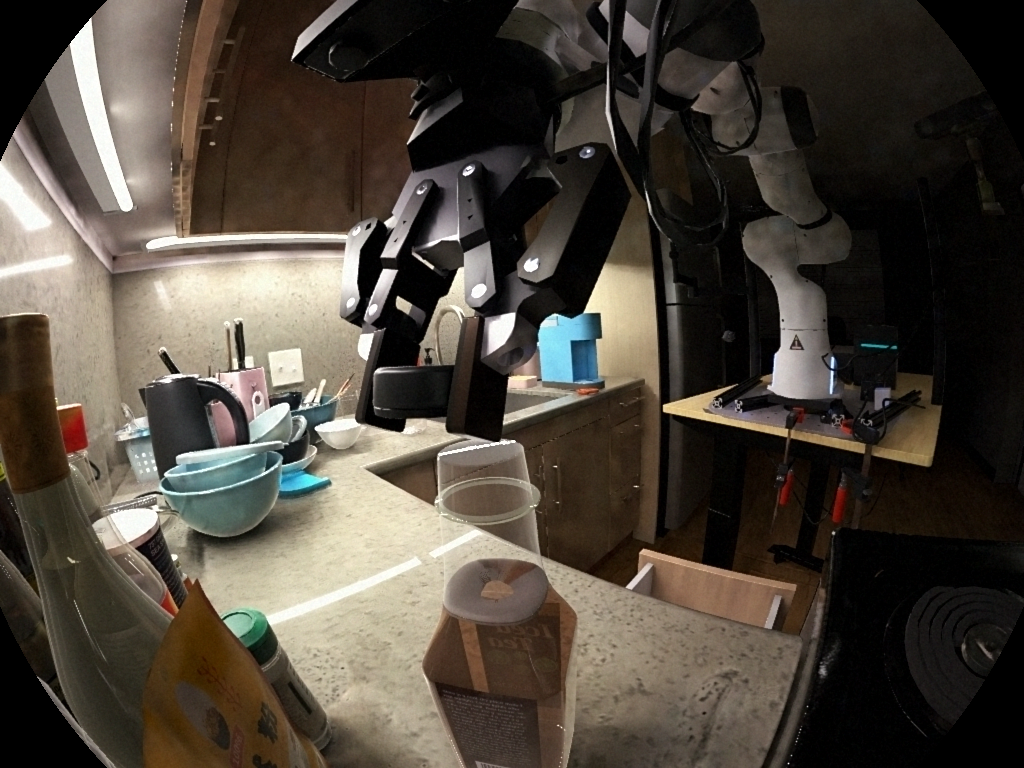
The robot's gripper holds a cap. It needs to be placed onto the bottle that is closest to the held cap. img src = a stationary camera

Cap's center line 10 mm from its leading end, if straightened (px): (426, 383)
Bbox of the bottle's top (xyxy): [437, 437, 523, 465]

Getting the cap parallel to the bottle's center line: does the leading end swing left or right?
Right

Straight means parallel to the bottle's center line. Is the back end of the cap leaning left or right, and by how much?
Right, 3°
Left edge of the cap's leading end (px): (375, 413)

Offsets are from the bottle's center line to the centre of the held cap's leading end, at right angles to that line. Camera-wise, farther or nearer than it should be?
Farther

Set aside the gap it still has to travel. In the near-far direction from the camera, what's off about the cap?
It's too far from the camera.
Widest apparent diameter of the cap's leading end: 109 px
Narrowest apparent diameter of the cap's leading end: 13 px

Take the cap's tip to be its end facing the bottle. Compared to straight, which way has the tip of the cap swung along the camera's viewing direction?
Toward the camera

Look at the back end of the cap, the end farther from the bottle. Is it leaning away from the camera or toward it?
Away
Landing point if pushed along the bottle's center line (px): (434, 450)
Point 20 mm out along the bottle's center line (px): (474, 394)
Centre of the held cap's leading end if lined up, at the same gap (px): (476, 409)
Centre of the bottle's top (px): (480, 450)
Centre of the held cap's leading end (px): (429, 411)
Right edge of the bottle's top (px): (523, 444)
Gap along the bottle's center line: 14.7 mm
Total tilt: 6°
